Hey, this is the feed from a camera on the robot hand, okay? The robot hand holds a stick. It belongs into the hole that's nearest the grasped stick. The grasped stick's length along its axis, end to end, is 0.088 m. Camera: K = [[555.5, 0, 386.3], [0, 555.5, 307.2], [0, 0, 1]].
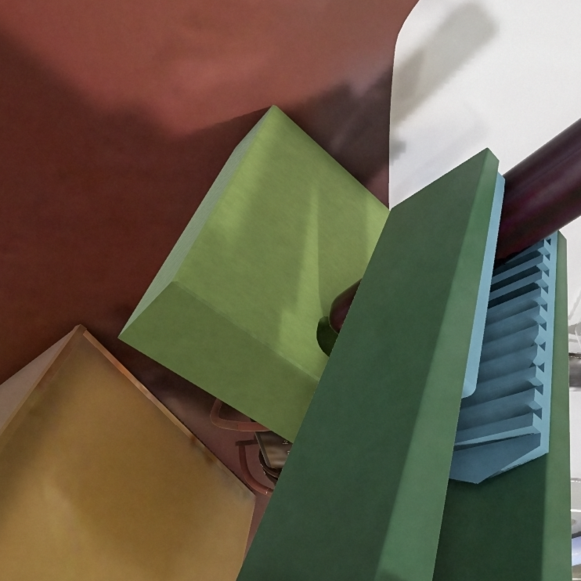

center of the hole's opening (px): (341, 345)
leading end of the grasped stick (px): (344, 329)
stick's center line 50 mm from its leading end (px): (537, 196)
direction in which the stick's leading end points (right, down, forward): [-0.73, 0.49, 0.48]
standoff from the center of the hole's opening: 1 mm
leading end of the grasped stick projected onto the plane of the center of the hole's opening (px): (342, 330)
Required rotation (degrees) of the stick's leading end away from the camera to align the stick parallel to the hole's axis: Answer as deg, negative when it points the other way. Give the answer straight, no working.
-1
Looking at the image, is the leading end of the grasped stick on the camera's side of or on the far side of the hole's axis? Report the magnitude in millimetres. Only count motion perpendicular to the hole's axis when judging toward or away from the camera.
far side, 4 mm
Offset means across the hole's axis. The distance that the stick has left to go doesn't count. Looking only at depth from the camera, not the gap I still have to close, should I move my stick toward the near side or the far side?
Toward the near side.
